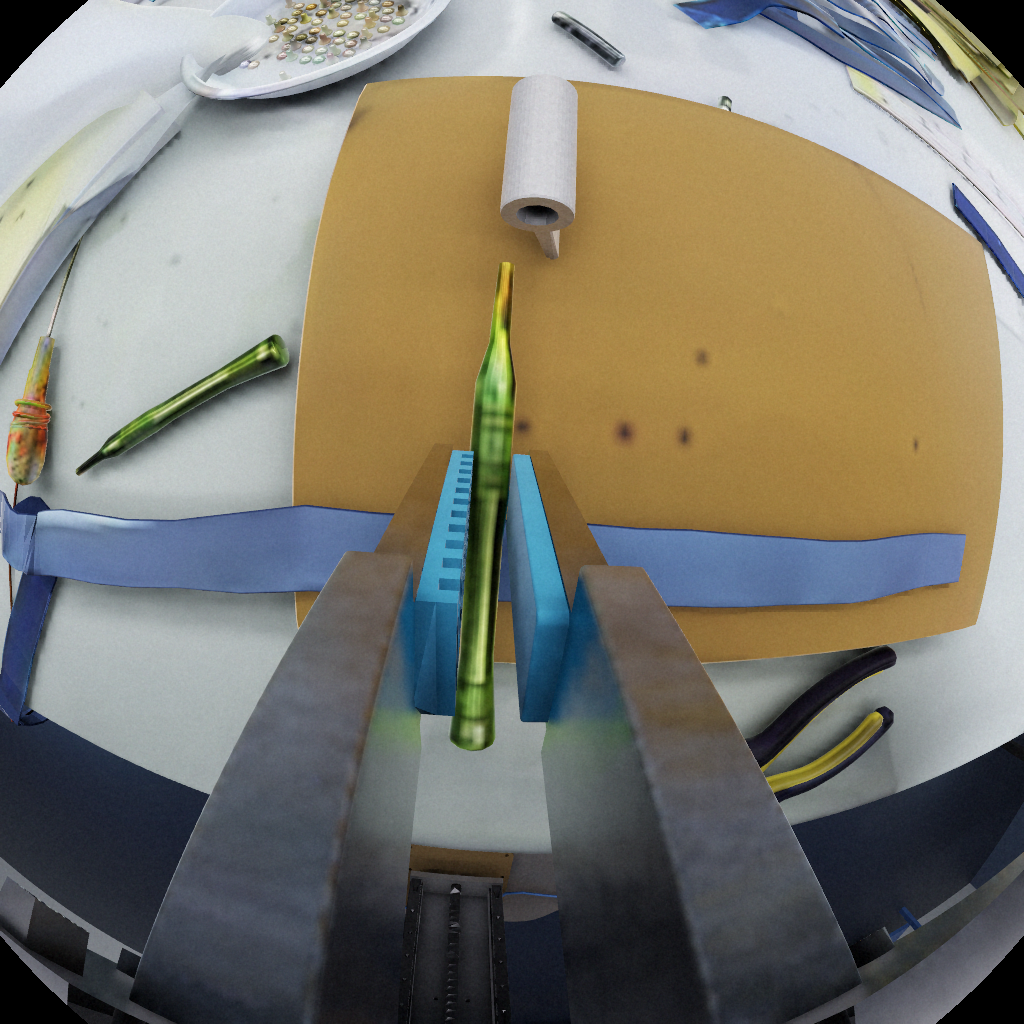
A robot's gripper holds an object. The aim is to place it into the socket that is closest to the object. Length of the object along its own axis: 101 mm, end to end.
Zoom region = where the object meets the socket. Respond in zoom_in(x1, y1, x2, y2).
zoom_in(370, 130, 660, 420)
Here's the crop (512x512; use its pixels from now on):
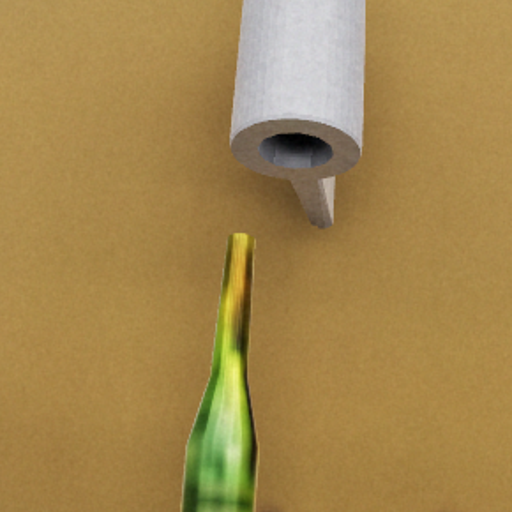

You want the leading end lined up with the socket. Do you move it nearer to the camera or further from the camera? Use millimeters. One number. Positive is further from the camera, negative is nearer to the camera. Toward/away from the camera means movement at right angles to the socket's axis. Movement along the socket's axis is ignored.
1

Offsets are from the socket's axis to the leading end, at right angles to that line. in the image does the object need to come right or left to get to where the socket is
right

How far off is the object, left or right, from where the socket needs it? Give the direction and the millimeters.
6 mm left

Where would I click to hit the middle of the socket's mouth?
[295, 151]

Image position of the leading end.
[241, 239]

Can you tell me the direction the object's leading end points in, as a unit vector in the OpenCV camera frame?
[0.08, -0.99, -0.11]

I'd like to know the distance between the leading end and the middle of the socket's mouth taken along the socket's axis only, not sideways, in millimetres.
13 mm

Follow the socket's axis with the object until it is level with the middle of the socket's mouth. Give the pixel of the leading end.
[248, 146]

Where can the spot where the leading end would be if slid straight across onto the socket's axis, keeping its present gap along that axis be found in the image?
[289, 244]
